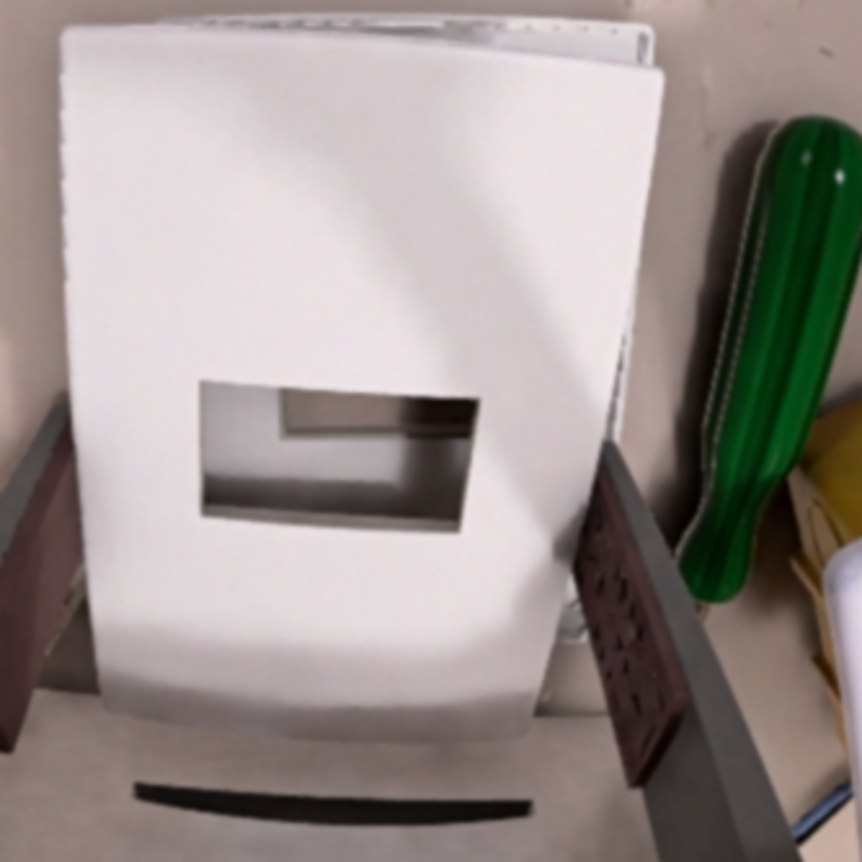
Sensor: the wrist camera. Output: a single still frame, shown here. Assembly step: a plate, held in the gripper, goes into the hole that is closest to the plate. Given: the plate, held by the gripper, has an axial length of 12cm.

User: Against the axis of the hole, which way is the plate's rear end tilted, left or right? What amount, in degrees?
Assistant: 1° right

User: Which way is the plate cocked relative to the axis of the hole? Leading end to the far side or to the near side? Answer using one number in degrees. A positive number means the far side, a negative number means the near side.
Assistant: 3

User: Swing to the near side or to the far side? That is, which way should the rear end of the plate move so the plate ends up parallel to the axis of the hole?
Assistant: far side

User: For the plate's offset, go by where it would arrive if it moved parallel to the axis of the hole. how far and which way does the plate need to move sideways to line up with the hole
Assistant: 5 mm right

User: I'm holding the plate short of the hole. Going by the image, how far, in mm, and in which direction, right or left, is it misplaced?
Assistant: 5 mm, left

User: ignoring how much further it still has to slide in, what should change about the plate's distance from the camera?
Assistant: make it closer

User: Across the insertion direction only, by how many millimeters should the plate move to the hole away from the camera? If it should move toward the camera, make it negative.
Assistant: -2 mm
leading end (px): [314, 731]
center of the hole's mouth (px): [333, 811]
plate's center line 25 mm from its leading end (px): [322, 631]
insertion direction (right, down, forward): [-0.04, 0.93, 0.37]

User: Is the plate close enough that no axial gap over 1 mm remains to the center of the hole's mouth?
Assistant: no
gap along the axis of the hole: 2.0 cm
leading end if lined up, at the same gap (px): [338, 740]
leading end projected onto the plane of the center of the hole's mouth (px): [311, 802]
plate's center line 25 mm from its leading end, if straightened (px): [319, 626]
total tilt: 3°
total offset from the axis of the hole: 0.5 cm
